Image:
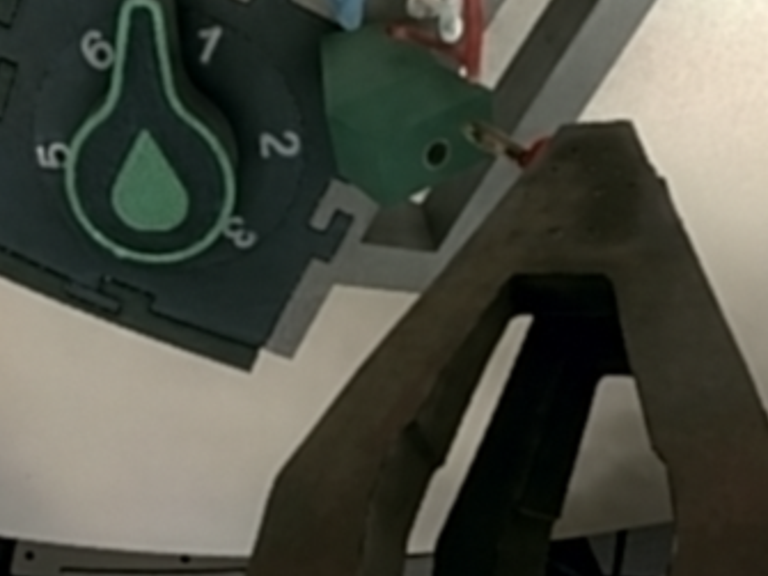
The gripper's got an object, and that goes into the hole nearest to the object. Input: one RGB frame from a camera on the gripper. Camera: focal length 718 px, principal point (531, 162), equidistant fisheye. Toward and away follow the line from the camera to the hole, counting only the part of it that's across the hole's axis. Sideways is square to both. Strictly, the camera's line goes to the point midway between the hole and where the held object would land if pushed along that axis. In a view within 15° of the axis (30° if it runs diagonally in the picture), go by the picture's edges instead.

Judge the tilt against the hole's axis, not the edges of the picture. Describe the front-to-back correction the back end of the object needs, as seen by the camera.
Leaning toward the camera

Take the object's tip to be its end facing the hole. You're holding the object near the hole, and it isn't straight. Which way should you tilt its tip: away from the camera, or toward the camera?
away

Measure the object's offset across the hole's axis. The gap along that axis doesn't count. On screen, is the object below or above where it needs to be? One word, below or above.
above

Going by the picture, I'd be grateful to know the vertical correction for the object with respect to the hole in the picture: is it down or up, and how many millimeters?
Down, 7 mm
